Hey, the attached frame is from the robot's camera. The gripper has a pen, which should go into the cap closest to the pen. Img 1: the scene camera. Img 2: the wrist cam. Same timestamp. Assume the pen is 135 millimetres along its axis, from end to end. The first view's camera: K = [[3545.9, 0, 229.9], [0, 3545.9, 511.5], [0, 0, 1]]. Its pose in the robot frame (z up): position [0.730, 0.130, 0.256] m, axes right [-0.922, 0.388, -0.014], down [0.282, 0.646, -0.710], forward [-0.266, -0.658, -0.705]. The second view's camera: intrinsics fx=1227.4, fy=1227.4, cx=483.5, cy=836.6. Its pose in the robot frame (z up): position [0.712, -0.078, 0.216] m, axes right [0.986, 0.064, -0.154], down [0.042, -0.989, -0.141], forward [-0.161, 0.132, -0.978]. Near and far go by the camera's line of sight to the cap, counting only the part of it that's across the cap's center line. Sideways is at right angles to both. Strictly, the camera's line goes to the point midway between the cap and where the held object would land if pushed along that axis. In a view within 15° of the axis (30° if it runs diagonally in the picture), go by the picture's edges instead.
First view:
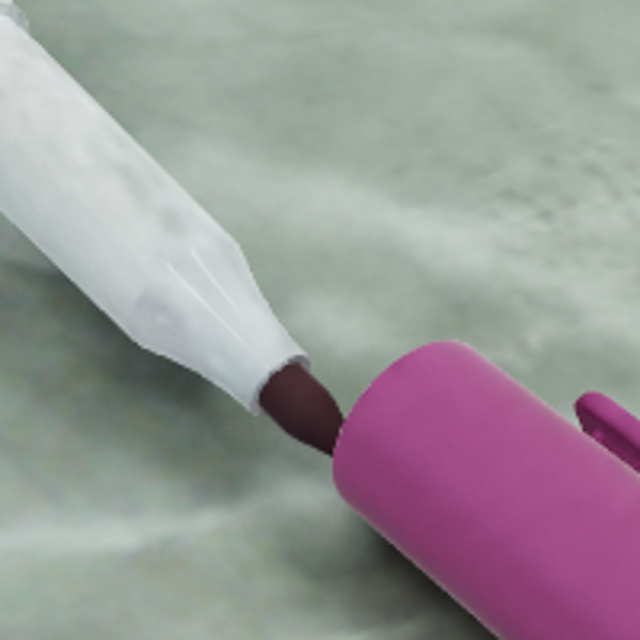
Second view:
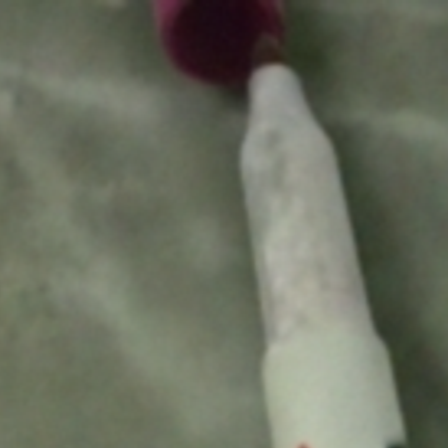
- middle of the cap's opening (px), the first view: (407, 424)
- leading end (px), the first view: (347, 451)
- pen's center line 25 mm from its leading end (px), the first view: (67, 175)
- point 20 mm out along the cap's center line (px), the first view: (181, 238)
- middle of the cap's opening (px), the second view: (224, 38)
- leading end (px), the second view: (265, 39)
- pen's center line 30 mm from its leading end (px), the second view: (315, 313)
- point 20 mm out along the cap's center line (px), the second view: (263, 239)
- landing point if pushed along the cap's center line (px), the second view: (263, 31)
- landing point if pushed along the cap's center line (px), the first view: (357, 459)
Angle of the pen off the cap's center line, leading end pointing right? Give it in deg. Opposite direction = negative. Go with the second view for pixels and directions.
1
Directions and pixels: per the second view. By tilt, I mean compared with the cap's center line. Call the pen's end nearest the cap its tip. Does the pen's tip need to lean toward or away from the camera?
It needs to lean toward the camera.
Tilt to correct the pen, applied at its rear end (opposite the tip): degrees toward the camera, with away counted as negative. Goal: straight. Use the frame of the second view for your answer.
-8°
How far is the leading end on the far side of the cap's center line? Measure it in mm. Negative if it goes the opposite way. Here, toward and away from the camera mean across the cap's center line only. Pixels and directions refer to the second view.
-0.1
